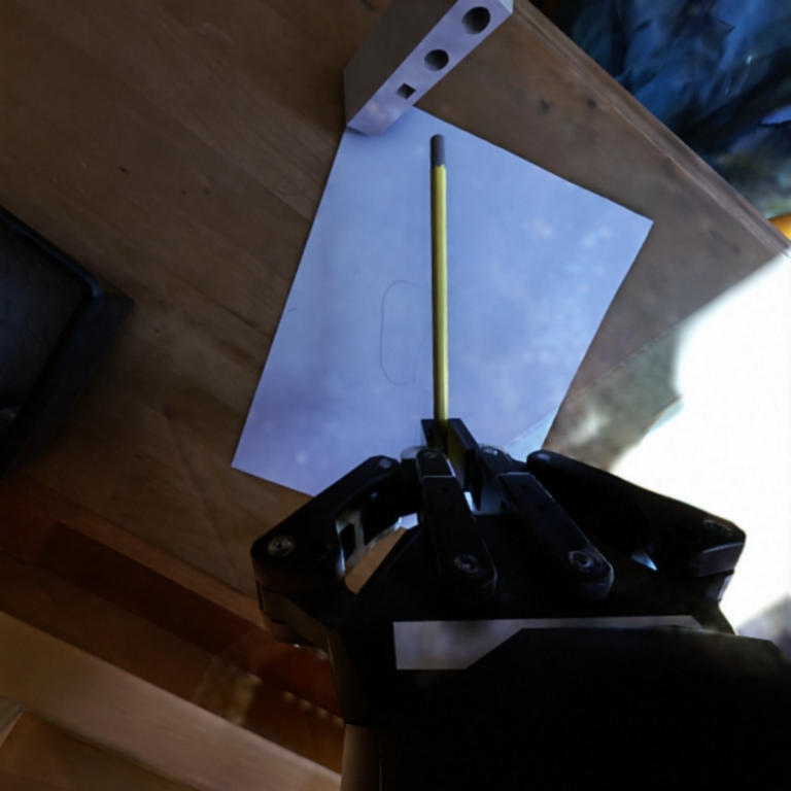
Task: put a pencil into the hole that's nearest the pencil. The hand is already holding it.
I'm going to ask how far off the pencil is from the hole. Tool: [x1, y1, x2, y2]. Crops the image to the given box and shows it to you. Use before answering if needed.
[330, 40, 570, 280]
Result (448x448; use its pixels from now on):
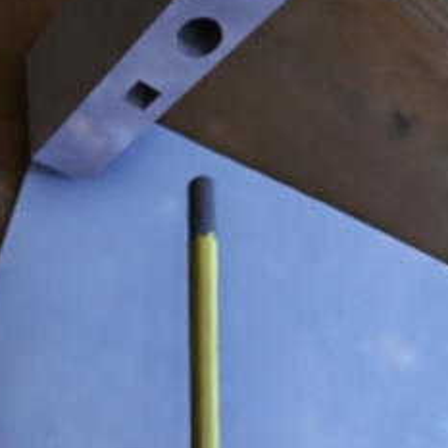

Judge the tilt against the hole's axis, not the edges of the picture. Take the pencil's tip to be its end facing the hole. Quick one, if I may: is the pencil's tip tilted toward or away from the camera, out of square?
Away

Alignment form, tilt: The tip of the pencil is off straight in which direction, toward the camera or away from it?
The tip is off straight by 5.2° away from the camera.

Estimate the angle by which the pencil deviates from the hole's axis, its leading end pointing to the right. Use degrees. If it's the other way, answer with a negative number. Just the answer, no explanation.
-0.3

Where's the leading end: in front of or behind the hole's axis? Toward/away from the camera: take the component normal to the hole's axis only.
in front

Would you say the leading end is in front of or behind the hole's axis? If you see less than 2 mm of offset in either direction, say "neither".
in front

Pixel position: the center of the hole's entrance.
[199, 38]

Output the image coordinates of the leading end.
[201, 183]

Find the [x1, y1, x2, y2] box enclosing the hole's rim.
[175, 17, 222, 57]

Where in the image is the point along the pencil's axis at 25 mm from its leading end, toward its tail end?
[202, 283]

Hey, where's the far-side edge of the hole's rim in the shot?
[199, 57]

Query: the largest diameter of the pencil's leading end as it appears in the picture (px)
28

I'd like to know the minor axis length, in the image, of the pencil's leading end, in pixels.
19

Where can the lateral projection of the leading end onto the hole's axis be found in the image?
[200, 189]
